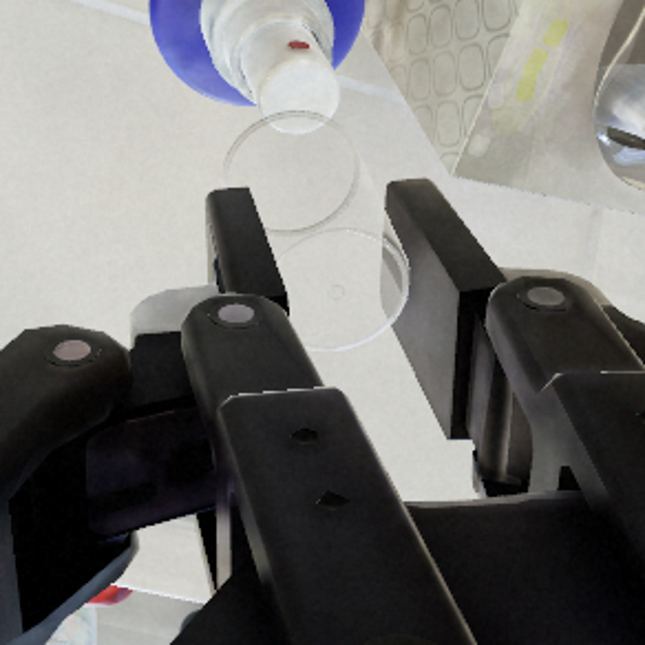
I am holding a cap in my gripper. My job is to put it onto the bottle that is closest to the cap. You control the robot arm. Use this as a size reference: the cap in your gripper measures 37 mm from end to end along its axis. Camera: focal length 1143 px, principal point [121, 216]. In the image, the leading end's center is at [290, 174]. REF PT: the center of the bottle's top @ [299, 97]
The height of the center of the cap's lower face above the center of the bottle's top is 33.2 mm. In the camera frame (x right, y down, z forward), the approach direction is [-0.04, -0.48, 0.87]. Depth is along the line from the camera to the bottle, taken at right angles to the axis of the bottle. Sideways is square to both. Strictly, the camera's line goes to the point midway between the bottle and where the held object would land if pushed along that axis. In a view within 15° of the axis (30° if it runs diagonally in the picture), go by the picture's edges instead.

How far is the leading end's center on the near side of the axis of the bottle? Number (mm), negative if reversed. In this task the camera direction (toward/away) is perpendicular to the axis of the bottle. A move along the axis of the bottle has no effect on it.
+3.5
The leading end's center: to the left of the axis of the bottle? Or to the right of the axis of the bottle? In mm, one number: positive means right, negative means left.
-6.6
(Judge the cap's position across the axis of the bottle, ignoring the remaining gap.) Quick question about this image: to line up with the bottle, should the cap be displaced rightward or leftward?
It should be displaced rightward.
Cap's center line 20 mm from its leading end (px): [313, 232]
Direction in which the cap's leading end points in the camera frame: [-0.04, -0.47, 0.88]
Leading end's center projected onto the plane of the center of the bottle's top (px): [261, 95]
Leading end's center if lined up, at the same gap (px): [335, 176]
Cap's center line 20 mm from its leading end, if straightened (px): [313, 234]
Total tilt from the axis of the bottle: 0.8°
